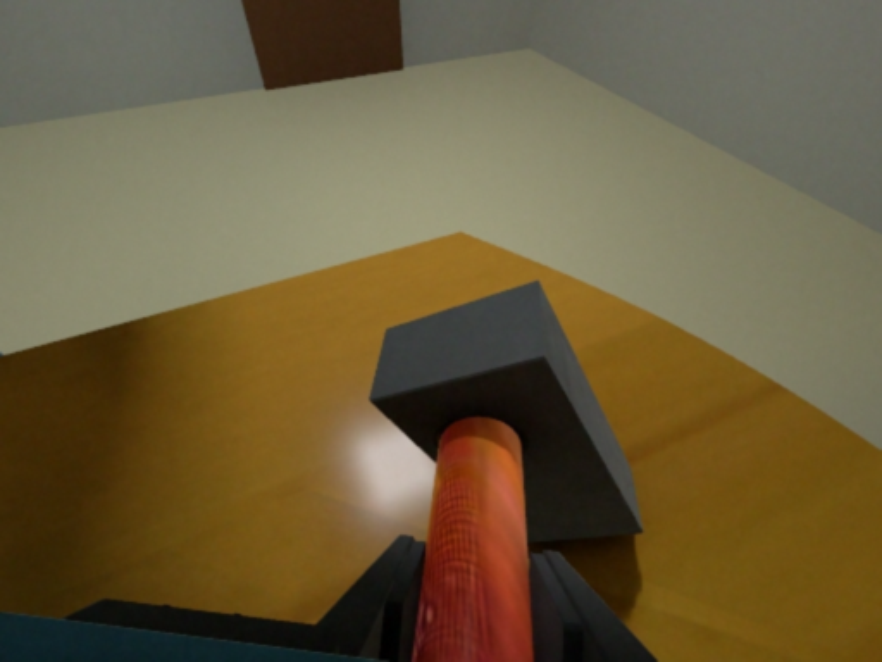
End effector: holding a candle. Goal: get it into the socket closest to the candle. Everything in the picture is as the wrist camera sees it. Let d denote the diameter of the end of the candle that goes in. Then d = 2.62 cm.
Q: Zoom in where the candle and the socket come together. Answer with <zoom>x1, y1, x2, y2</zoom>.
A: <zoom>240, 292, 610, 662</zoom>
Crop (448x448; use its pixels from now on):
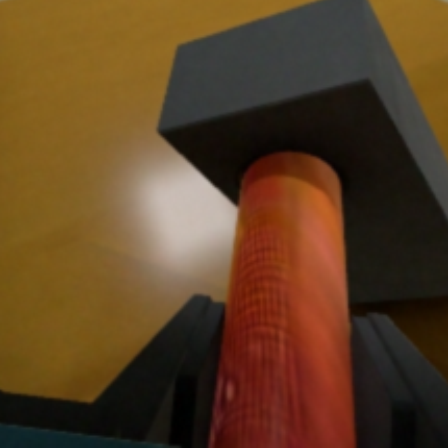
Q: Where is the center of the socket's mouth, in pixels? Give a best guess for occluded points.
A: (291, 182)
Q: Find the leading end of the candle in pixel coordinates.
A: (290, 186)
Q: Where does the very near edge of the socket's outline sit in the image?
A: (292, 154)
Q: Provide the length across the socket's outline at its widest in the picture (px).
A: 106 px
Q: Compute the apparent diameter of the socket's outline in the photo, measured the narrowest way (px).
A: 53 px
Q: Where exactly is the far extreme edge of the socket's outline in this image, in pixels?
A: (290, 207)
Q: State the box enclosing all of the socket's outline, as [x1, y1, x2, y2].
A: [239, 154, 345, 207]
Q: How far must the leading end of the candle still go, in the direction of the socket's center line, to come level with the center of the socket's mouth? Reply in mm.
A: 3.4 mm
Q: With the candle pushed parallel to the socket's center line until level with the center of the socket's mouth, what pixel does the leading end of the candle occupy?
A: (291, 174)
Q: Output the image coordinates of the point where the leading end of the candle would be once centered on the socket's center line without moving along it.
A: (291, 194)
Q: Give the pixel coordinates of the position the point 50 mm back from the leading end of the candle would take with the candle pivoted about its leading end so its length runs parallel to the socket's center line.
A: (281, 407)
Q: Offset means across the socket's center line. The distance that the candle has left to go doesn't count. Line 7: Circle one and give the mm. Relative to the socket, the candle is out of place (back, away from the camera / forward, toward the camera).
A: Forward, toward the camera, 4.3 mm
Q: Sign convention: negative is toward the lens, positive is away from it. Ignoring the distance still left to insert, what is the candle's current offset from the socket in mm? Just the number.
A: -4.3
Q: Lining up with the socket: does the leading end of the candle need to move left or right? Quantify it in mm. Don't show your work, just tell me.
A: right, 0.2 mm
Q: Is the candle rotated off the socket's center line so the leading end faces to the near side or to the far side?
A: far side
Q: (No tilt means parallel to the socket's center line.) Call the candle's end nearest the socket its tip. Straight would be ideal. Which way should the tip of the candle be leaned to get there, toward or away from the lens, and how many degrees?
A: Toward the lens, 13°
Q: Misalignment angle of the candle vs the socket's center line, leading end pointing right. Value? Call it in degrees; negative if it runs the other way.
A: -1
